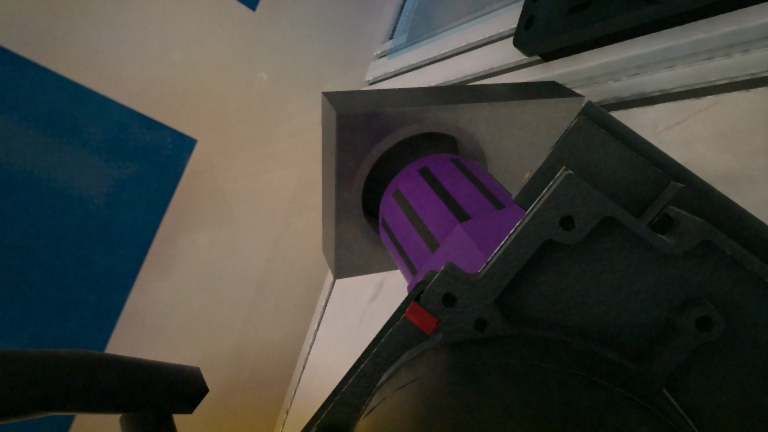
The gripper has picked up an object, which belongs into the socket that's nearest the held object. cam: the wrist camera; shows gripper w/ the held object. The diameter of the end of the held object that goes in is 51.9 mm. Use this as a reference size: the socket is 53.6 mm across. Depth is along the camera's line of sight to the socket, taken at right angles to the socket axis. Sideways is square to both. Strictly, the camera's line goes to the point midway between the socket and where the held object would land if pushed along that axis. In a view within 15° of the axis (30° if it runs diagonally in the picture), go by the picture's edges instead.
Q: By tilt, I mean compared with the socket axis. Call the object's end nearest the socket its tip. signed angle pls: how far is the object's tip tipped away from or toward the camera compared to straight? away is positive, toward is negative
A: -4°
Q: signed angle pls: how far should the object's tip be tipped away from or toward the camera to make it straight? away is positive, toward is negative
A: +4°
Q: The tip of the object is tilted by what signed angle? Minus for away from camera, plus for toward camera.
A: +4°
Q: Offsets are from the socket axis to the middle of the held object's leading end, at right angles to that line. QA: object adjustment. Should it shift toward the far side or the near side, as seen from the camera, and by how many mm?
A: Near side, 4.4 mm
